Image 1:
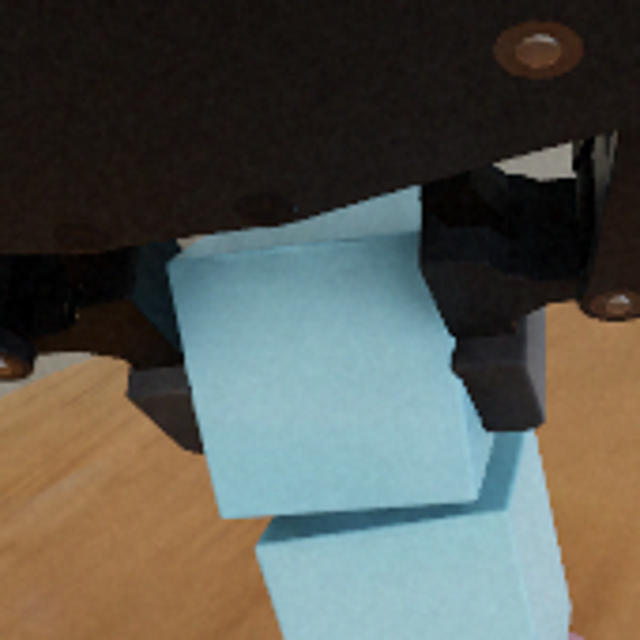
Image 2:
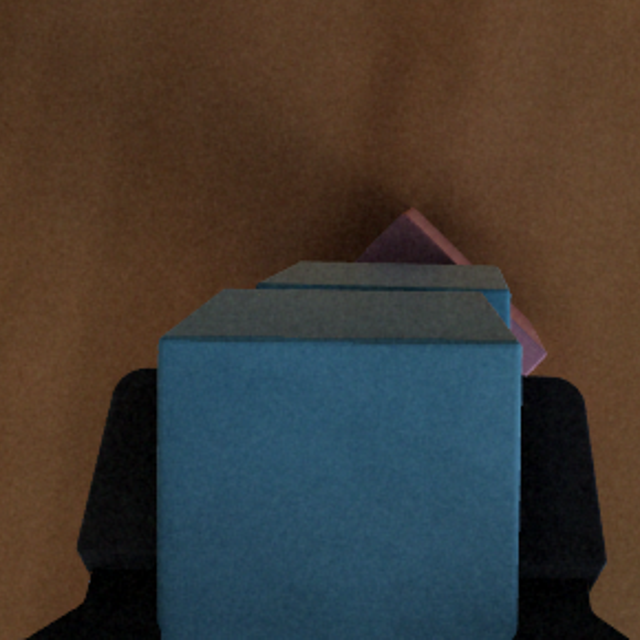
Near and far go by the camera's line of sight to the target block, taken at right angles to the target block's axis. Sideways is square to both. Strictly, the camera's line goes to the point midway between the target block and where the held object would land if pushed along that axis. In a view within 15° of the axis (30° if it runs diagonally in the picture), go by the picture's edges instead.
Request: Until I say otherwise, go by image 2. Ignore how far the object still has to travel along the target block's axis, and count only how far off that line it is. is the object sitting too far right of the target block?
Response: no
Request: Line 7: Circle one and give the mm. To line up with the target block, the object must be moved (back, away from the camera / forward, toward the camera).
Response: Forward, toward the camera, 1.2 mm
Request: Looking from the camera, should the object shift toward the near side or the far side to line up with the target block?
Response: Near side
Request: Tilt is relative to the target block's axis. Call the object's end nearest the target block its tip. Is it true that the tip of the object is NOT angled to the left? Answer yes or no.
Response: no
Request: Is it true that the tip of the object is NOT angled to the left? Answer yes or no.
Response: no
